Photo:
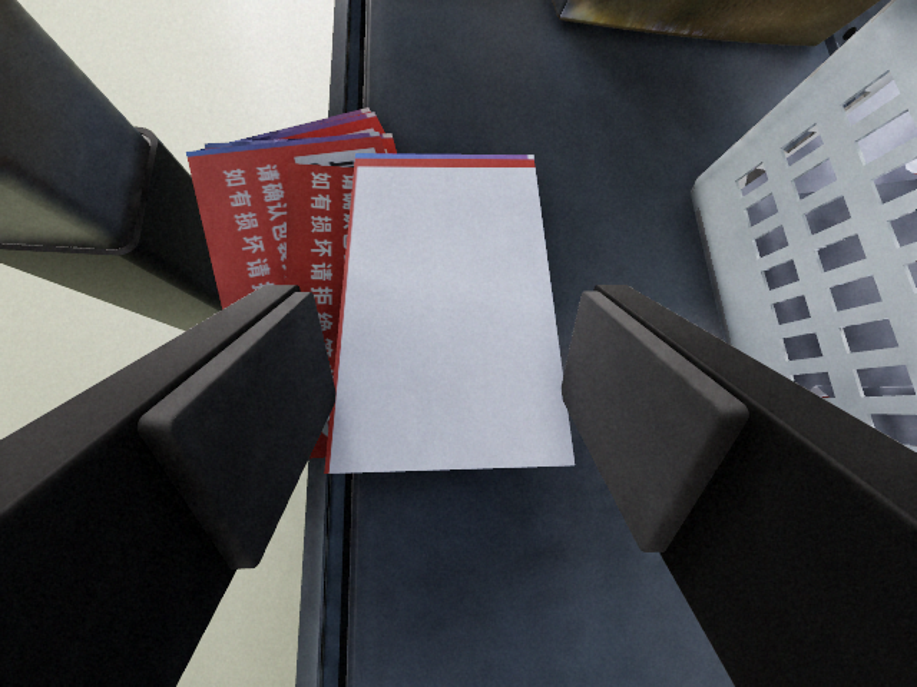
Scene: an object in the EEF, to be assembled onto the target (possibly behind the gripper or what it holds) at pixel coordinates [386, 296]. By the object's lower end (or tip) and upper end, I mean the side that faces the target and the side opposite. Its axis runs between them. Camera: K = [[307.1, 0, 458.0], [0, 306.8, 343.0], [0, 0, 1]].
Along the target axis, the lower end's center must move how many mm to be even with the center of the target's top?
11.9 mm
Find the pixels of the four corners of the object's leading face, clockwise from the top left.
(355,153), (533,155), (574,465), (324,473)
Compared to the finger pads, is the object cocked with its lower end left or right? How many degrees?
Hard to tell from this view: probably between 20° left and 22° right. I'd look again from closer, or from another side.
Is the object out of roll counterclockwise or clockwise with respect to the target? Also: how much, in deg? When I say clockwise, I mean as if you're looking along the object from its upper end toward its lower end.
4° clockwise
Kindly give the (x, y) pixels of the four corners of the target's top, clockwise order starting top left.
(286,161), (463,174), (490,438), (280,463)
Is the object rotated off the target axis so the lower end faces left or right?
right
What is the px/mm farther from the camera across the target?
3.3
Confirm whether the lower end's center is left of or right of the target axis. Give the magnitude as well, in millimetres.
16.1 mm right
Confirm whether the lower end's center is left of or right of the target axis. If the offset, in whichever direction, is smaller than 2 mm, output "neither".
right
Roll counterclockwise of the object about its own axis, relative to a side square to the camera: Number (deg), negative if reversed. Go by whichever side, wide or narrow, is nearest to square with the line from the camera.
1
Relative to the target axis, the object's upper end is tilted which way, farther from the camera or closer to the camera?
farther
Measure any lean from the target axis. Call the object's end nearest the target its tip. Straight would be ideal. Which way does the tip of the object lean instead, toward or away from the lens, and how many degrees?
Toward the lens, 5°
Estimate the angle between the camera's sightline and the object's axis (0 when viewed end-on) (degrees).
29
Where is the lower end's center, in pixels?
(448,285)
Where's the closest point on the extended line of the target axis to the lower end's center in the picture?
(384,280)
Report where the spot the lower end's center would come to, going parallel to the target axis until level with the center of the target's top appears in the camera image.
(441,300)
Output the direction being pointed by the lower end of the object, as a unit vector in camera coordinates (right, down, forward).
[-0.03, 0.31, 0.95]
